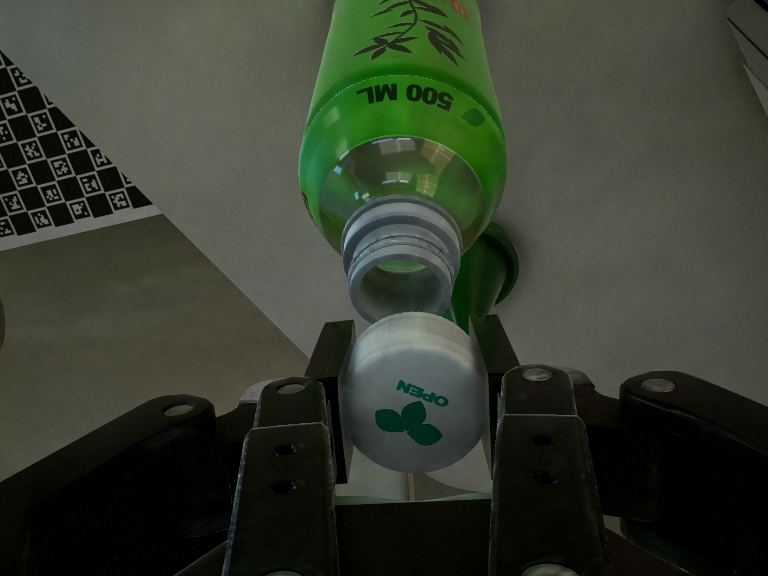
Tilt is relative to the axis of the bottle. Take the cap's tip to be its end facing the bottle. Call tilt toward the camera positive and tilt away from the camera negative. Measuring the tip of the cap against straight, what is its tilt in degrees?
-20°

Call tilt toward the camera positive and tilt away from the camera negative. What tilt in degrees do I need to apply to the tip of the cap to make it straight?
+20°

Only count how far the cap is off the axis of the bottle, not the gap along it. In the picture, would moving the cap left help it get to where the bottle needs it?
Yes

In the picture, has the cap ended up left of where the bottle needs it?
No

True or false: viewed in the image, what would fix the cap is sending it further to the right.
False
